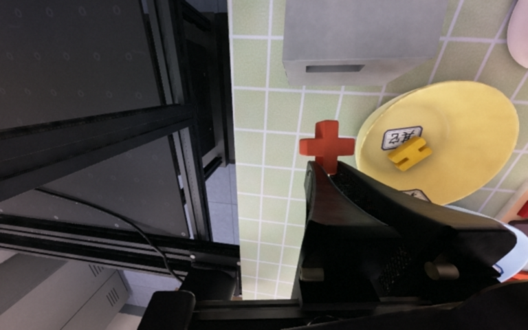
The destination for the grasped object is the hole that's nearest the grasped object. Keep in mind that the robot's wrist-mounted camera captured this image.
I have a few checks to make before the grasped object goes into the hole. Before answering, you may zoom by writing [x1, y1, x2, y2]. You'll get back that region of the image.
[230, 30, 400, 200]
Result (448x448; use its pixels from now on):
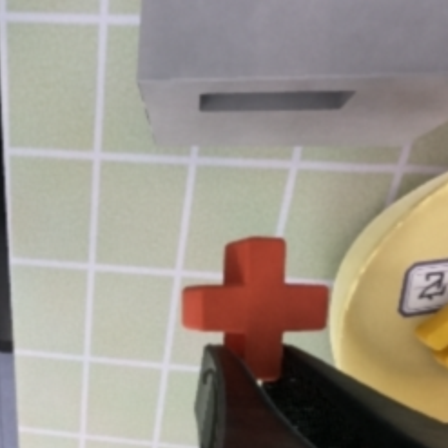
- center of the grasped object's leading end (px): [254, 239]
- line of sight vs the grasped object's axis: 83°
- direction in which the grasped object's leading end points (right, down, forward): [-0.02, -0.99, -0.12]
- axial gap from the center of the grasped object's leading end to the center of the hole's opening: 29.7 mm
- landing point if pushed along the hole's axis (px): [270, 102]
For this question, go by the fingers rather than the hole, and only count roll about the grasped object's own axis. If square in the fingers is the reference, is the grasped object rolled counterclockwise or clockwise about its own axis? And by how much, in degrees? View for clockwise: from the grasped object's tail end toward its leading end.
8° clockwise
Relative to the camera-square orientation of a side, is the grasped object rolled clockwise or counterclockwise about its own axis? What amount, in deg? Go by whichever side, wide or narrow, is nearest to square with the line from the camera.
29° clockwise
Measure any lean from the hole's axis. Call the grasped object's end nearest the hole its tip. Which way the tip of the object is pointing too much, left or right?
It points too much to the left.
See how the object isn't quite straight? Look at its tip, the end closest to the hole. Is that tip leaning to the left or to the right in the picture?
Left
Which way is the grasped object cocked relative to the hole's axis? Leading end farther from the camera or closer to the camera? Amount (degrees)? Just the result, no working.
4° farther
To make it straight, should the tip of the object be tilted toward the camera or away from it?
The tip should be tilted 4° toward the camera.
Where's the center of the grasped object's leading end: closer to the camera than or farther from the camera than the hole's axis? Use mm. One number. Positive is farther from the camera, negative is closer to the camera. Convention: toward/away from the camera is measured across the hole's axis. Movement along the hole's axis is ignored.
0.5
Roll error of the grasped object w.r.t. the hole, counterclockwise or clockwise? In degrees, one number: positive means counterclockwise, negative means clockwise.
-22
